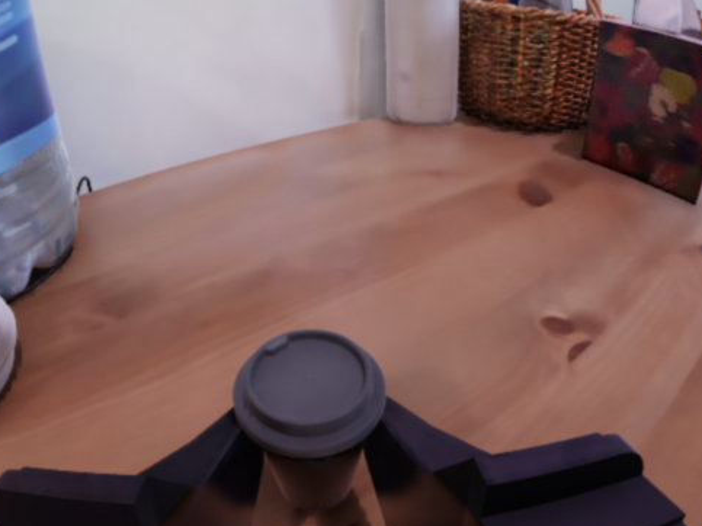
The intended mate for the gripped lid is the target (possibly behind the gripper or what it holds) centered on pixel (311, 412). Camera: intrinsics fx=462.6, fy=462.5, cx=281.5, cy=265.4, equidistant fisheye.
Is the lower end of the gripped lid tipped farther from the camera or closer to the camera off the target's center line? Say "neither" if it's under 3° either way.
neither
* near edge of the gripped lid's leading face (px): (313, 458)
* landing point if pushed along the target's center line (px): (311, 421)
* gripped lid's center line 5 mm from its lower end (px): (308, 380)
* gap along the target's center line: 12 mm
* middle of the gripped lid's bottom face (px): (309, 393)
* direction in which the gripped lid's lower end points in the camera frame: [0.08, 0.81, 0.58]
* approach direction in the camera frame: [0.09, 0.82, 0.57]
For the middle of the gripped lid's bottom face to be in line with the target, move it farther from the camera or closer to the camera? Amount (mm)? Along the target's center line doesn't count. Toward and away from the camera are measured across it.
farther, 3 mm
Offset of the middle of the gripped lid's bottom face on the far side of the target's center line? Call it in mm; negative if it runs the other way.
-3
